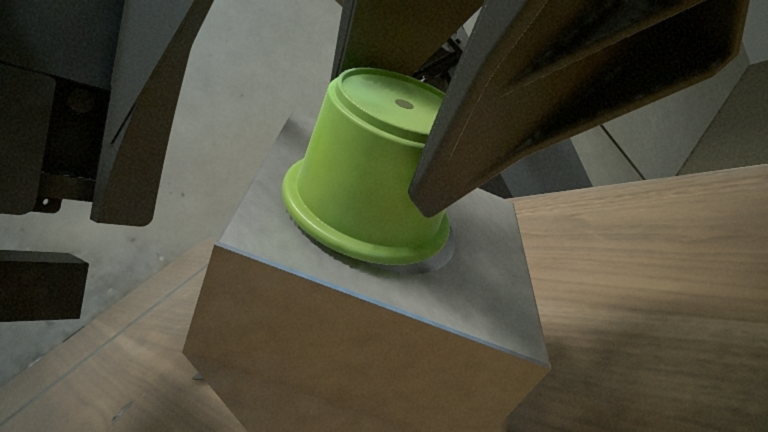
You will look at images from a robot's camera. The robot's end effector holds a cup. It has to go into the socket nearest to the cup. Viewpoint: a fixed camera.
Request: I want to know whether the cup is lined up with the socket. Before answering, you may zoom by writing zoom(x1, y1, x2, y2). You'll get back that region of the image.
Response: zoom(170, 20, 530, 380)
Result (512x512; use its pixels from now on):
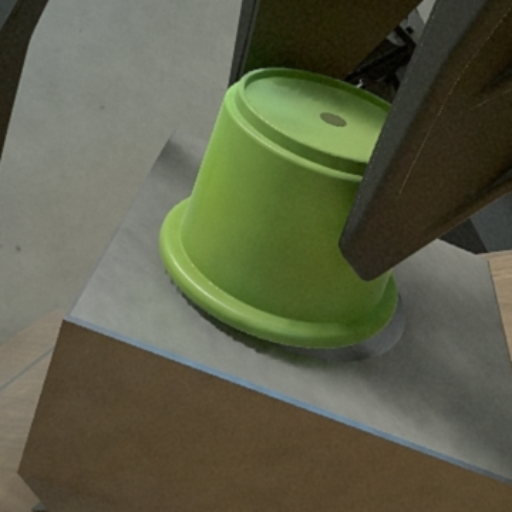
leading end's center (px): (279, 266)
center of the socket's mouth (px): (295, 271)
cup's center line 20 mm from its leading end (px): (309, 184)
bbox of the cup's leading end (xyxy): [158, 198, 394, 349]
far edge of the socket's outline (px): (320, 219)
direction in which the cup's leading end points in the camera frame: [-0.31, 0.78, 0.54]
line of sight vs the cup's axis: 57°
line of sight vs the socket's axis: 58°
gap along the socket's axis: 2 mm
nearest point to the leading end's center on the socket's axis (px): (299, 263)
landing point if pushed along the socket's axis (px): (275, 274)
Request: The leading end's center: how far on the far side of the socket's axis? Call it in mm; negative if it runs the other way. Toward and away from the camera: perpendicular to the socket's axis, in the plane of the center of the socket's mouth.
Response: -4
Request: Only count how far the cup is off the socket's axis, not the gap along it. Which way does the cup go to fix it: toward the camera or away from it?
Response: Away from the camera, 4 mm.
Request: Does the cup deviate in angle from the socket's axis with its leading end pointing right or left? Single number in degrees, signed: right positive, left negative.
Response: 5
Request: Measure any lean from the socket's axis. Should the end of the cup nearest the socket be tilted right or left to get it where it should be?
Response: left
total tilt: 5°
